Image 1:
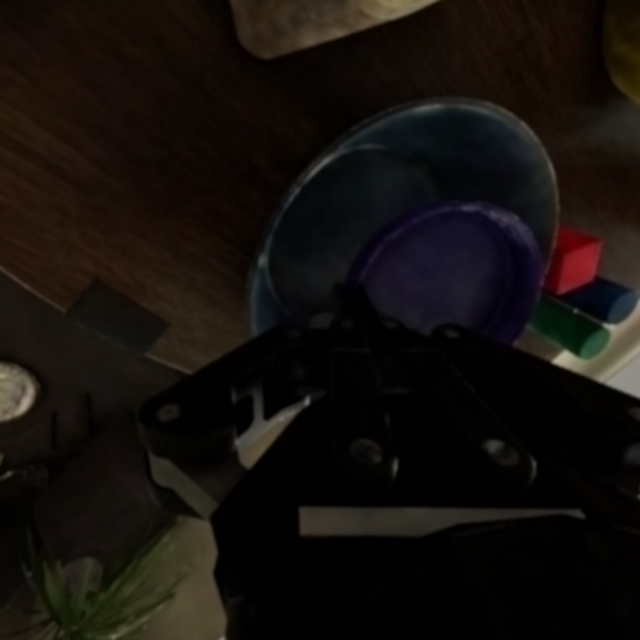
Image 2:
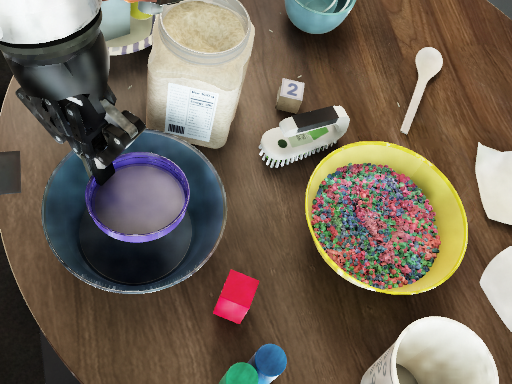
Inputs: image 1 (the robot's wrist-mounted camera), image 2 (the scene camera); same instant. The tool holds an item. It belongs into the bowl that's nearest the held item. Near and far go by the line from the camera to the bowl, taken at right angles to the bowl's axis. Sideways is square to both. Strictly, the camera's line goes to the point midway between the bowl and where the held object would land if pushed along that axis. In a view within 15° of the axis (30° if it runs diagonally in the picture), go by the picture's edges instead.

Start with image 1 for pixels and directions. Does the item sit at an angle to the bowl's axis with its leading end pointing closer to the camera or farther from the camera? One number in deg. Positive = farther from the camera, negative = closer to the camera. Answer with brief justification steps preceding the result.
If it were straight, the item would be seen about 48° from end-on
It's seen about 40° from end-on
Its back end leans 48 - 40 = 8° closer to the camera, so its leading end points farther from the camera
Final answer: +8
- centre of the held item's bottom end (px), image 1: (428, 293)
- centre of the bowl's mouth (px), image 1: (413, 289)
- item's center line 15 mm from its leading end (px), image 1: (445, 307)
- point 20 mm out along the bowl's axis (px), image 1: (439, 308)
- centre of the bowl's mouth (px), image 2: (136, 205)
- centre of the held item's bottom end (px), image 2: (139, 201)
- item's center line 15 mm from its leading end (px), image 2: (138, 192)
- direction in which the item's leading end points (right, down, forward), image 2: [-0.10, 0.56, 0.82]
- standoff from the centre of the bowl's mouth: 9.1 mm
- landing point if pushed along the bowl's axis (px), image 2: (139, 205)
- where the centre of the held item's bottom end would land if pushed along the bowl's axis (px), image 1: (416, 285)
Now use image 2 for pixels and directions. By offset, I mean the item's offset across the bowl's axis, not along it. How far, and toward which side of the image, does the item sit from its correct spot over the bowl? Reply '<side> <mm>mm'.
right 2.6mm
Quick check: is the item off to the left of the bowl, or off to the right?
It's off to the right.
